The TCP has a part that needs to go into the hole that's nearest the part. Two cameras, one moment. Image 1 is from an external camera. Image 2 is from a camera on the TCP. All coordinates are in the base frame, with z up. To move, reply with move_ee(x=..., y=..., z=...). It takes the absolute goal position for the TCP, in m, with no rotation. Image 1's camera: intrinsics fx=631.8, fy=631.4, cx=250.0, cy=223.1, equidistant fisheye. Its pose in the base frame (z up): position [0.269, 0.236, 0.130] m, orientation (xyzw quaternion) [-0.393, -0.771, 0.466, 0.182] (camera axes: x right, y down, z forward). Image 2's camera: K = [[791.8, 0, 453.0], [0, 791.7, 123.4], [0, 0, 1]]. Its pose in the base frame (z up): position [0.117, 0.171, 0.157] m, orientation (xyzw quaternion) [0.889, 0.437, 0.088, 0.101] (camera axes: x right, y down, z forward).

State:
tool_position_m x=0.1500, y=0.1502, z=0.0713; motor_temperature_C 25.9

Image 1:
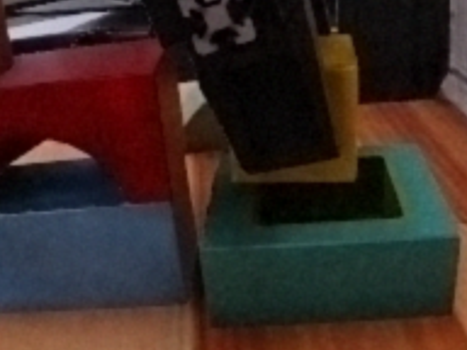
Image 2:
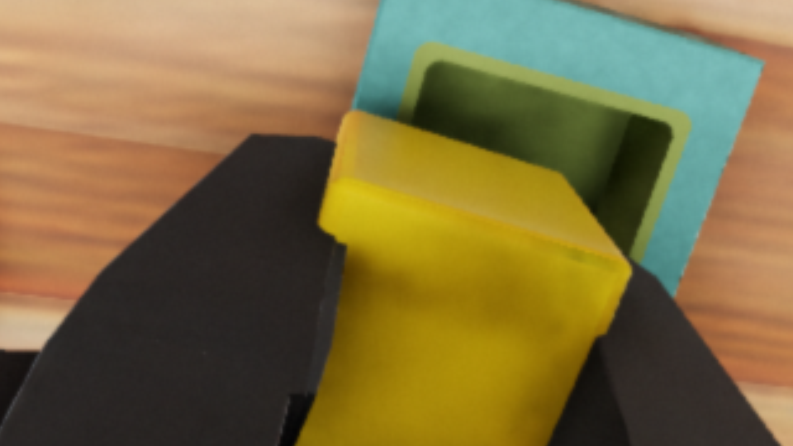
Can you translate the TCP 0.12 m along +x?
move_ee(x=0.2700, y=0.1502, z=0.0713)
